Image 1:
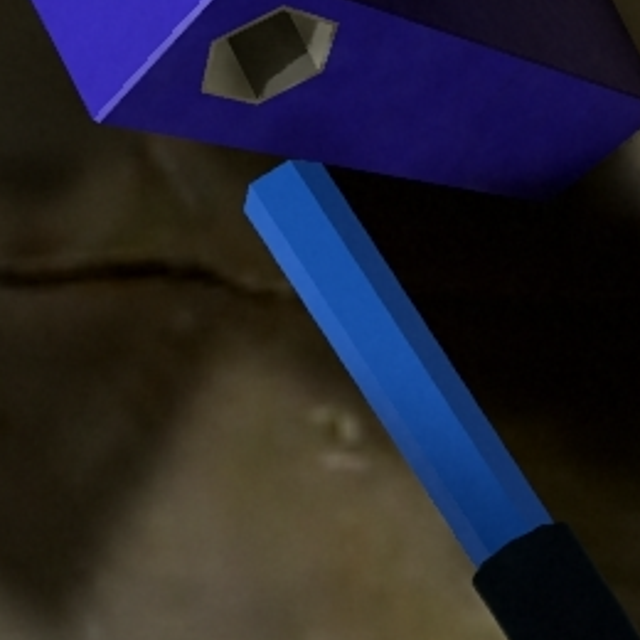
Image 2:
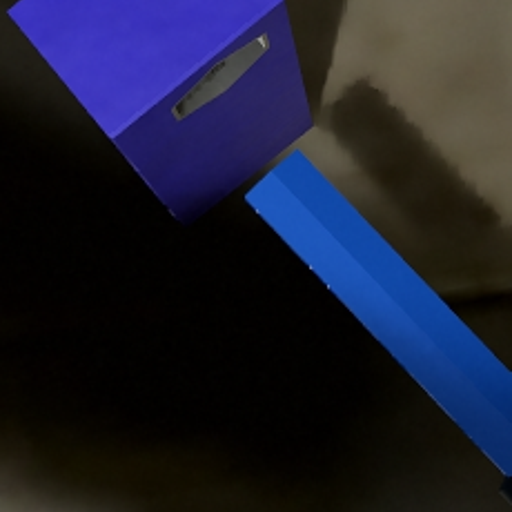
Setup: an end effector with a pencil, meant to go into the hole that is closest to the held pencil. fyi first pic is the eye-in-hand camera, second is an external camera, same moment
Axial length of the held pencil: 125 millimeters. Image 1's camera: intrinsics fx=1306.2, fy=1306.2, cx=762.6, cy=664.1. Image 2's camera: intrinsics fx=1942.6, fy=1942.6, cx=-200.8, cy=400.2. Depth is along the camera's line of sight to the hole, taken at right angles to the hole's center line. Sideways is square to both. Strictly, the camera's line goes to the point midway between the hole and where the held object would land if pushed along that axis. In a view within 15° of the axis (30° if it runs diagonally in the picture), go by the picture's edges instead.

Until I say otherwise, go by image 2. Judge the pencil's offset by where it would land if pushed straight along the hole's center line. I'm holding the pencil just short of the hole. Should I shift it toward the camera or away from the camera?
I should shift it away from the camera.

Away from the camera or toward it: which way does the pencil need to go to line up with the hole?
away

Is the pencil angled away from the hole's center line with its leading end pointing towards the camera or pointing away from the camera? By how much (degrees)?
Towards, 5°

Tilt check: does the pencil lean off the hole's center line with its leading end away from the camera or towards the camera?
Towards

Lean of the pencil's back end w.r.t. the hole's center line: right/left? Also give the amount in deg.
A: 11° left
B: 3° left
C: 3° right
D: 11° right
C

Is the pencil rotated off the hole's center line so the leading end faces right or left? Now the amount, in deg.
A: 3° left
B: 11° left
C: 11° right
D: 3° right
A
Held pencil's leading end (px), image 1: (282, 186)
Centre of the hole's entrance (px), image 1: (269, 57)
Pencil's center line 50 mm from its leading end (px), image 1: (545, 592)
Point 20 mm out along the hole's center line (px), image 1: (356, 225)
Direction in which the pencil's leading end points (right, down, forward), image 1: [-0.54, -0.84, -0.04]
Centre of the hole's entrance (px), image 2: (220, 77)
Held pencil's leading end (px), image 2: (271, 174)
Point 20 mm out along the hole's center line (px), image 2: (325, 202)
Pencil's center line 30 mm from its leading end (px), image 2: (447, 361)
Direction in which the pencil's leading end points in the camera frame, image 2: [-0.65, -0.74, 0.15]
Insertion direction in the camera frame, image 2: [-0.58, -0.78, 0.22]
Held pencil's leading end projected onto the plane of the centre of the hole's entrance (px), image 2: (197, 86)
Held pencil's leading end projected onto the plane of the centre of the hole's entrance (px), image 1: (221, 67)

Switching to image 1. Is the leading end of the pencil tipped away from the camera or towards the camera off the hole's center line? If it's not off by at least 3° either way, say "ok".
ok
